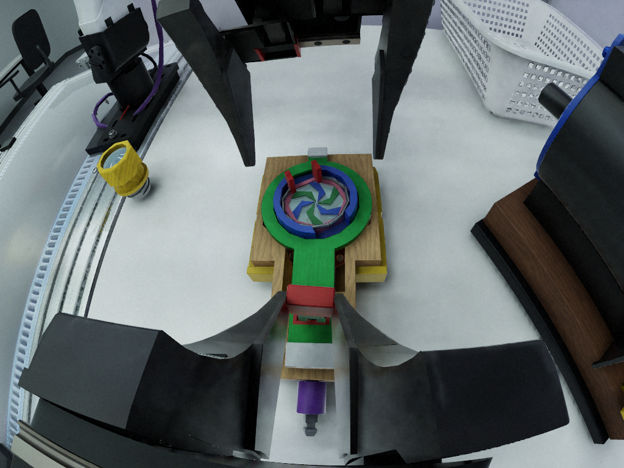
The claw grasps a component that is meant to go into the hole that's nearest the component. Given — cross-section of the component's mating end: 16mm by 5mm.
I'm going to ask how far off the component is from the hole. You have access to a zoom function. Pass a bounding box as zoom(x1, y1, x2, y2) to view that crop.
zoom(260, 270, 360, 370)
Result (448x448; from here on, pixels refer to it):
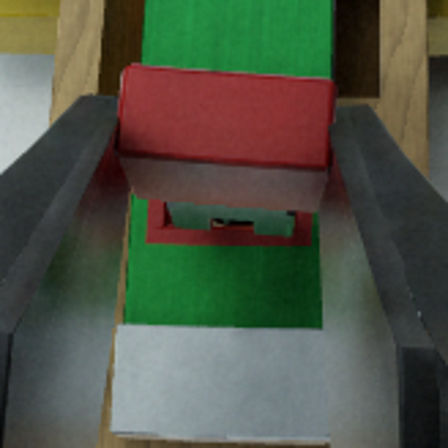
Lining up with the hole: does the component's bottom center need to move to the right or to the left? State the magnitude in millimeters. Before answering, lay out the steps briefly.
Bottom at (234, 220), hole at (229, 203)
Gap along the axis ≈ 2.6 mm
Pushed straight in, it lands at (236, 224)
Its miss has a component of 6.4 px to the right
Scale that way ≈ 7.2 px/mm
Offset = 6.4 / 7.2 = 0.9 mm
=> 0.9 mm left
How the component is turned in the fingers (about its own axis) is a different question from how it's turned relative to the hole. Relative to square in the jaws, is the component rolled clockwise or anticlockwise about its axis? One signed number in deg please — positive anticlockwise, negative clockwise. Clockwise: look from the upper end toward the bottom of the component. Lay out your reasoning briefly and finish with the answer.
Across its bottom, its midline runs from (182, 216) to (287, 224)
Square in the fingers, that would run from (181, 217) to (287, 222)
So it's rolled about 2° clockwise
=> -2
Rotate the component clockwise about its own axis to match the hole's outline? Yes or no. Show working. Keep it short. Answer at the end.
Across its bottom, its midline runs from (182, 216) to (287, 224)
Matched to the hole, that would run from (181, 218) to (287, 221)
So it's rolled about 3° clockwise
=> no
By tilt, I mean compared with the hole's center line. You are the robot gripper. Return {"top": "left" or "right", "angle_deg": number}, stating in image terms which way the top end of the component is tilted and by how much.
{"top": "right", "angle_deg": 4}
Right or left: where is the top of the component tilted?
right
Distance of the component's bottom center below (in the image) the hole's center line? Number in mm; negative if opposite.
3.0
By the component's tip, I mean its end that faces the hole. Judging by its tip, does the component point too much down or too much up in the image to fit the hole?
up
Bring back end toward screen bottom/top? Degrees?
Toward screen top, 2°
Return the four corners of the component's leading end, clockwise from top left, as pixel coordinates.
(183, 204), (288, 212), (286, 236), (180, 227)
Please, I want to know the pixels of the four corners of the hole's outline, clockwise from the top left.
(168, 180), (293, 181), (292, 227), (166, 225)
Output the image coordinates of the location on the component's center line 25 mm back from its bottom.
(231, 178)
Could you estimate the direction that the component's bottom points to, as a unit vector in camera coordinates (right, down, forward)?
[0.02, 0.47, 0.88]
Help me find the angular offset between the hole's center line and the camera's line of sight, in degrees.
15
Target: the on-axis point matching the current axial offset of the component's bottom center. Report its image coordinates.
(228, 199)
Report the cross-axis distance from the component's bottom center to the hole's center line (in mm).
3.1
